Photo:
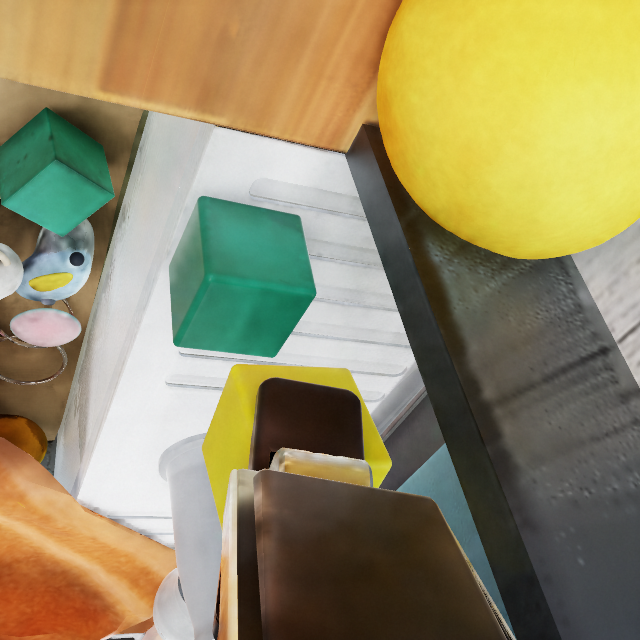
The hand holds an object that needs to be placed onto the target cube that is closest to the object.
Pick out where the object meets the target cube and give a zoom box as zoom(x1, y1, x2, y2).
zoom(80, 160, 370, 450)
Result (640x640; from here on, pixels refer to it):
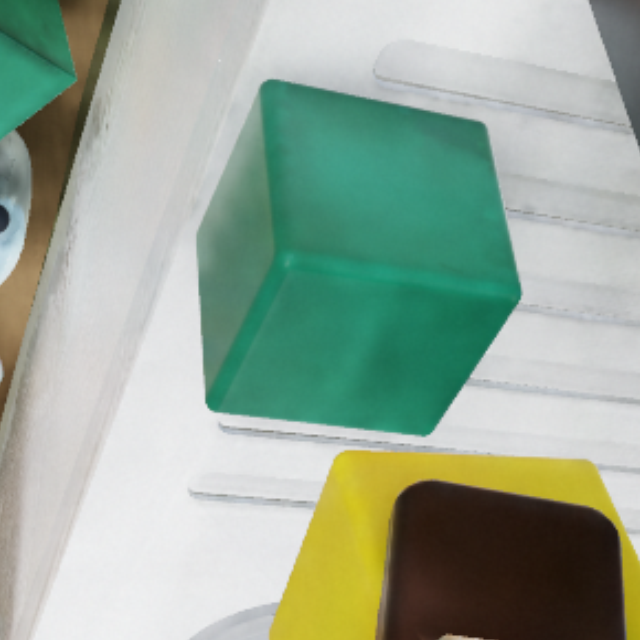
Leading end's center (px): [428, 543]
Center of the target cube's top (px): [364, 359]
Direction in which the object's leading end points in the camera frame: [-0.30, -0.67, 0.68]
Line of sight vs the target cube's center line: 53°
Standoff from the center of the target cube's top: 25.5 mm
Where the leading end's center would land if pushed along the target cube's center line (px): [396, 356]
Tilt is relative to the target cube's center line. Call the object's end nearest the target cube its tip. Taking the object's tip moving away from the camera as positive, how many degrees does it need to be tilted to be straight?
-9°
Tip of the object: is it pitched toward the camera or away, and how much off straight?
Away, 9°
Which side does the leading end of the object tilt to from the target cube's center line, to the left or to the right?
Left
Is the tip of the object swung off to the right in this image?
No.
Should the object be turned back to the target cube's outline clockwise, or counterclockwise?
clockwise
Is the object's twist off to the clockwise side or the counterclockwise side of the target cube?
counterclockwise
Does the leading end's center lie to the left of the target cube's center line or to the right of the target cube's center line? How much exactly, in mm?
Right, 3.7 mm
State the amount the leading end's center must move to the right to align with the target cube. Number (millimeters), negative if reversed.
-3.7
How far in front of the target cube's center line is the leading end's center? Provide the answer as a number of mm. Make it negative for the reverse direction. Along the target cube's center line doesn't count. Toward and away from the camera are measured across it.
-0.4
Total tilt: 11°
